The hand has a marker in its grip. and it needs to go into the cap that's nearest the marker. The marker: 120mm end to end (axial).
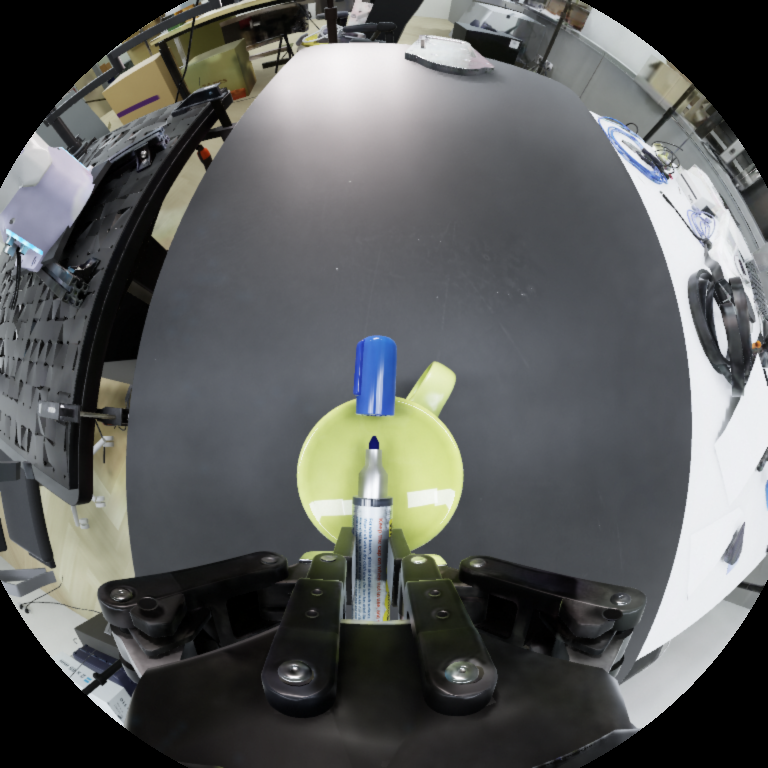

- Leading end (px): [374, 435]
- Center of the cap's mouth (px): [375, 415]
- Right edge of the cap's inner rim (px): [389, 416]
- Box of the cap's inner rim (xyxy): [360, 414, 389, 416]
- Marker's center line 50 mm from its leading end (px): [371, 545]
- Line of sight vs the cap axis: 87°
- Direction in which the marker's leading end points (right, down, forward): [0.02, -0.96, 0.26]
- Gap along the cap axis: 9.2 mm
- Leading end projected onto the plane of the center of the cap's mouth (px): [375, 415]
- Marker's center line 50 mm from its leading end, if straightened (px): [369, 541]
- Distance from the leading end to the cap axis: 1.8 mm
